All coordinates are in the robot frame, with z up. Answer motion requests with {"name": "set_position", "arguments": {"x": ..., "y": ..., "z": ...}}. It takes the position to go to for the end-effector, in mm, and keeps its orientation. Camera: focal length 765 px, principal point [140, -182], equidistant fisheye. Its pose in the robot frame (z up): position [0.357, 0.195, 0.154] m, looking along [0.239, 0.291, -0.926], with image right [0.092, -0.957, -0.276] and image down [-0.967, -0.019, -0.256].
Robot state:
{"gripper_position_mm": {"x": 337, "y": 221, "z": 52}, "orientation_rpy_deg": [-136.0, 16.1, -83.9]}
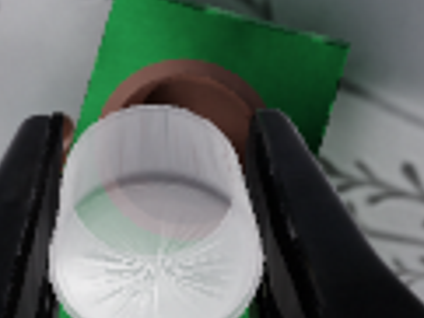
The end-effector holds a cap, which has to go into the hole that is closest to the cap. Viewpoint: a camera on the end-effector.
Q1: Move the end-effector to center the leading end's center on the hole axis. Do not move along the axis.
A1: {"name": "set_position", "arguments": {"x": 339, "y": 221, "z": 52}}

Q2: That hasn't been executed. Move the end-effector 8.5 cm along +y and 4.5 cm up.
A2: {"name": "set_position", "arguments": {"x": 337, "y": 306, "z": 97}}
